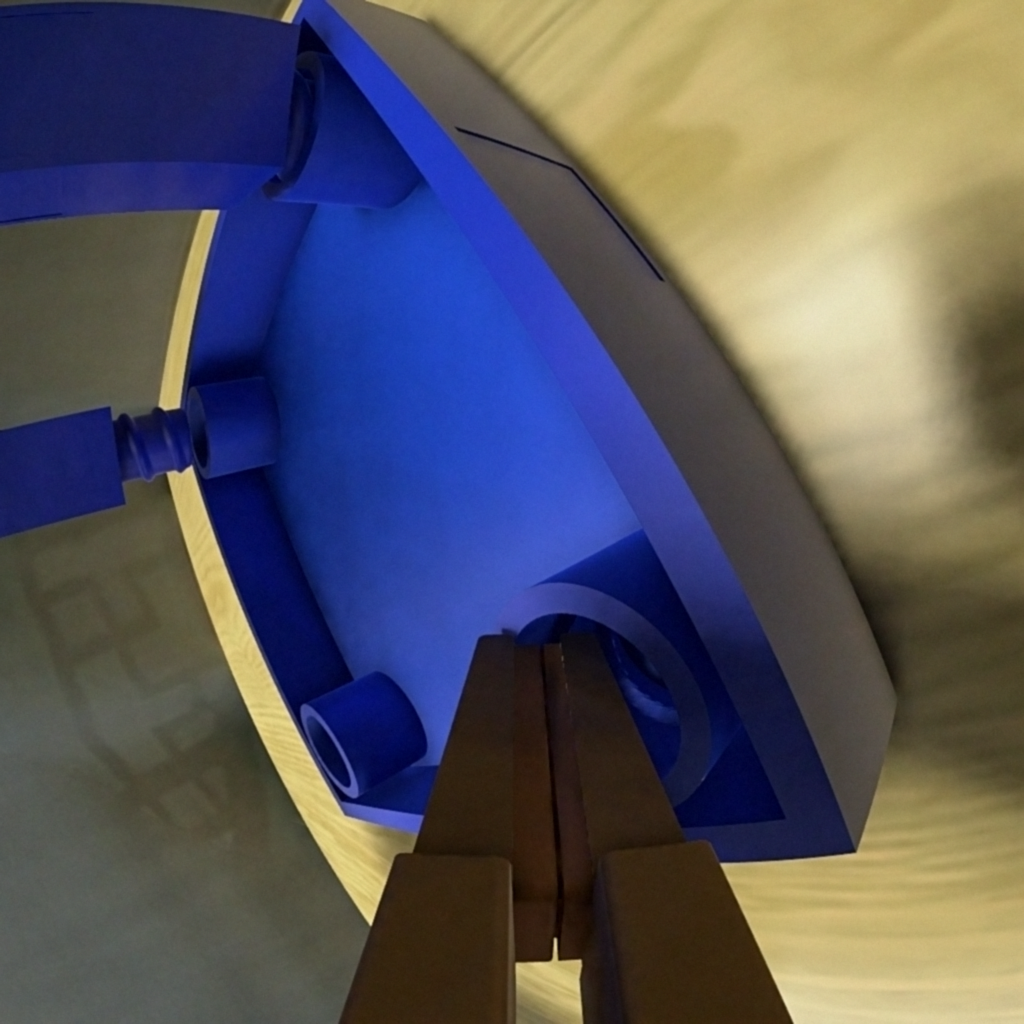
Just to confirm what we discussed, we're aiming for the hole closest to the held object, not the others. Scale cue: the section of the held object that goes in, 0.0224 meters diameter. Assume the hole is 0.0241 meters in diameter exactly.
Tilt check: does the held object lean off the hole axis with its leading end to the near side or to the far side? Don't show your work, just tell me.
Near side
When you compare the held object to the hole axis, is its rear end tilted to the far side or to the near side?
Far side
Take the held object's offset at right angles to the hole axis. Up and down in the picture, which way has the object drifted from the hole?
Down
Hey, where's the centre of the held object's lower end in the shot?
(186, 437)
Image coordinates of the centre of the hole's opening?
(198, 433)
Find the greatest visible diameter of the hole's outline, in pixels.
72 px
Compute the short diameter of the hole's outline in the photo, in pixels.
15 px
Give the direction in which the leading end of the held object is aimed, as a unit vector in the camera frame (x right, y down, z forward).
[0.71, -0.22, 0.67]
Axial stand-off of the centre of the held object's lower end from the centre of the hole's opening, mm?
4.7 mm
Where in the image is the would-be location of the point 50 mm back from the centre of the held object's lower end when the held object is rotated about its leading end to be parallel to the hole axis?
(45, 471)
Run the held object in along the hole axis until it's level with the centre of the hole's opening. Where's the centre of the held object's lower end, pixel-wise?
(199, 434)
